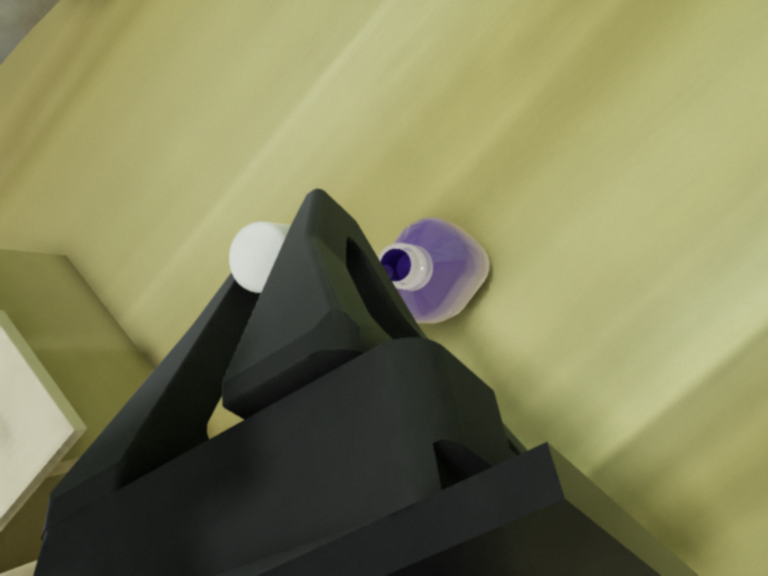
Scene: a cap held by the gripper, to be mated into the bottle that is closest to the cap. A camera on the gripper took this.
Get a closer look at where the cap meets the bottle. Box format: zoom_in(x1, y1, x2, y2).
zoom_in(350, 220, 450, 320)
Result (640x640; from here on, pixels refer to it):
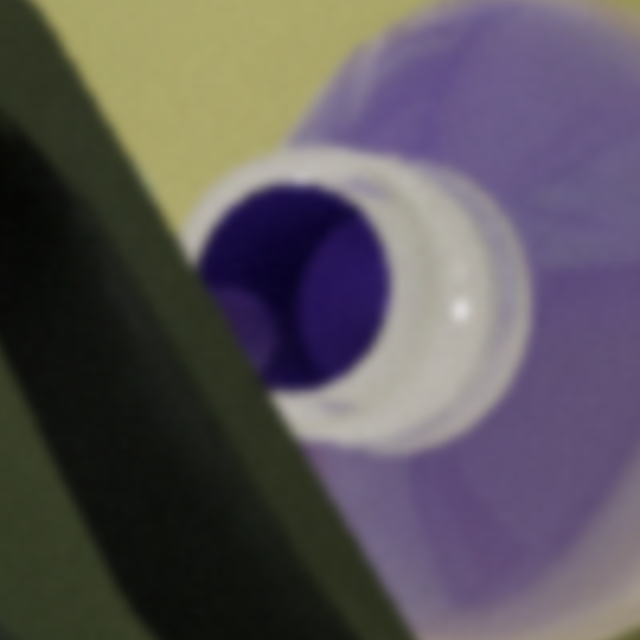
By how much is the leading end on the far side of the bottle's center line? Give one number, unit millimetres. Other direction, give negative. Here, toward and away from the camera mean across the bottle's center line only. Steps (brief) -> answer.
Leading end at (246, 337), bottle at (290, 287)
Gap along the axis ≈ 0.5 mm
Pushed straight in, it lands at (250, 337)
Its miss has a component of 31.5 px farther from the camera
Scale that way ≈ 21.16 px/mm
Offset = 31.5 / 21.16 = 1.5 mm
So: 1.5
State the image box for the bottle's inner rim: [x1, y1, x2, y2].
[195, 185, 386, 389]
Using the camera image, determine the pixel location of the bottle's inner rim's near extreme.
(385, 302)
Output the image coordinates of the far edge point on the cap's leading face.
(204, 330)
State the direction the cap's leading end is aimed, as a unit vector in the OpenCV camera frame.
[0.38, 0.03, 0.92]
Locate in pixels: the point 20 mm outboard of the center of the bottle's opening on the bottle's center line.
(107, 255)
